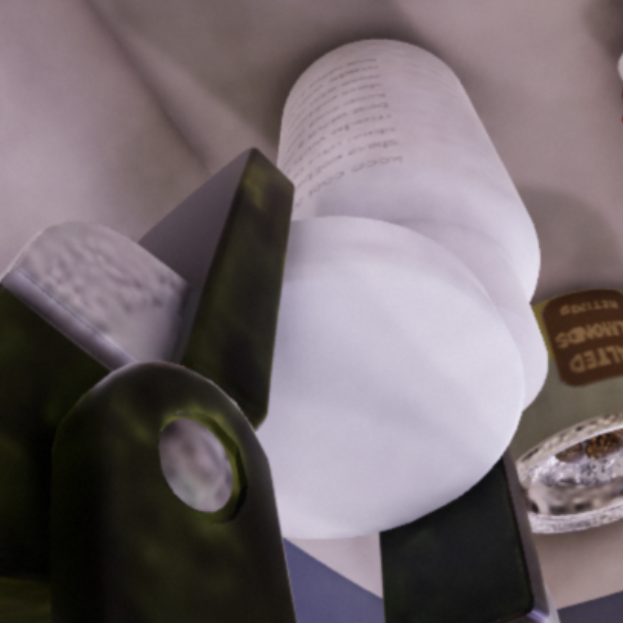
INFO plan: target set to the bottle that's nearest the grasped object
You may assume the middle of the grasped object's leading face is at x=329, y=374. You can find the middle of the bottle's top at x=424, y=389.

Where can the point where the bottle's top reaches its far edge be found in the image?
x=424, y=453

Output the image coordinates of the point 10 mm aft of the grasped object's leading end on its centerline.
x=336, y=428

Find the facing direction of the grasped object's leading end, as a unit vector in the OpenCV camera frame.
[-0.07, -0.58, 0.81]

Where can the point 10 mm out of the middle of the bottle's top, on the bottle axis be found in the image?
x=432, y=442

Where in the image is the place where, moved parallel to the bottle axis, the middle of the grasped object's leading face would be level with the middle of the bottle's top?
x=328, y=337

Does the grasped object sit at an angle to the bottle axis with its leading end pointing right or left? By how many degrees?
5° left

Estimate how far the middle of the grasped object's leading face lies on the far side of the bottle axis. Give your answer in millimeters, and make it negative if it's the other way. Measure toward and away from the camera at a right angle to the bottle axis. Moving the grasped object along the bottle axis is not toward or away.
-14.8

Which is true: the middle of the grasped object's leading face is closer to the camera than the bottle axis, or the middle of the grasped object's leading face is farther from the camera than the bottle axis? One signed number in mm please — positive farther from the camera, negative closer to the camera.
-14.8

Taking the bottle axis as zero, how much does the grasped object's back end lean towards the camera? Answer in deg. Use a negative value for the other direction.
+10

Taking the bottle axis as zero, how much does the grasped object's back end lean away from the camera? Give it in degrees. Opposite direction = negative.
-10
